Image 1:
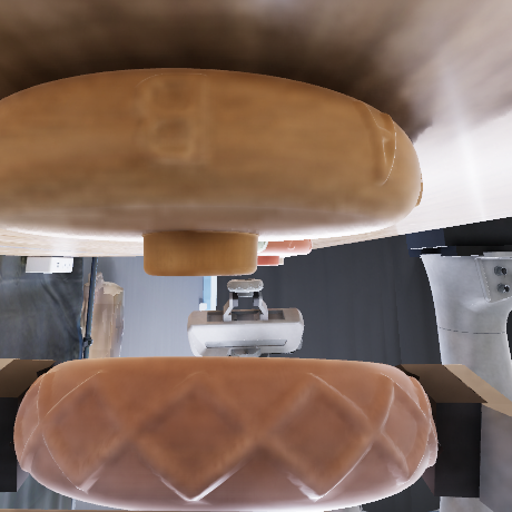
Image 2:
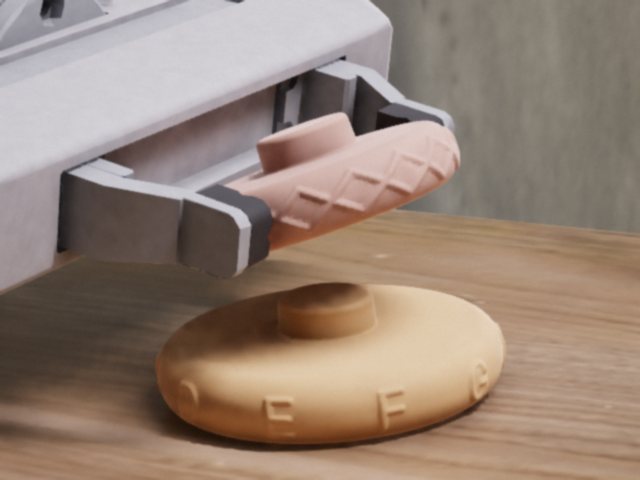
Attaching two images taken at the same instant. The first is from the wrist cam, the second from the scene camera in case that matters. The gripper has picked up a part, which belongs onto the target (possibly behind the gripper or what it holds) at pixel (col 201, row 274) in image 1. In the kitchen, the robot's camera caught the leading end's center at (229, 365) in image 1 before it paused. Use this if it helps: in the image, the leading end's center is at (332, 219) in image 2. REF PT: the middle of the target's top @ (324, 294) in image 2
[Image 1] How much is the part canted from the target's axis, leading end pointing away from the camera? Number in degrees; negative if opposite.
17
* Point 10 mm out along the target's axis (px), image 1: (200, 320)
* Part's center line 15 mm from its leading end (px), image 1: (227, 450)
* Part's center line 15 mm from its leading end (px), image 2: (313, 166)
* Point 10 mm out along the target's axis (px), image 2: (322, 259)
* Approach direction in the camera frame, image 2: [0.07, 0.96, 0.27]
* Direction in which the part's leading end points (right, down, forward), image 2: [0.33, 0.94, 0.11]
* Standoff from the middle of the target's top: 19 mm
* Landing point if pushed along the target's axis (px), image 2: (337, 288)
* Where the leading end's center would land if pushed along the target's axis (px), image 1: (228, 274)
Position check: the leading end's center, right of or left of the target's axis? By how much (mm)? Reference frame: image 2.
3 mm right
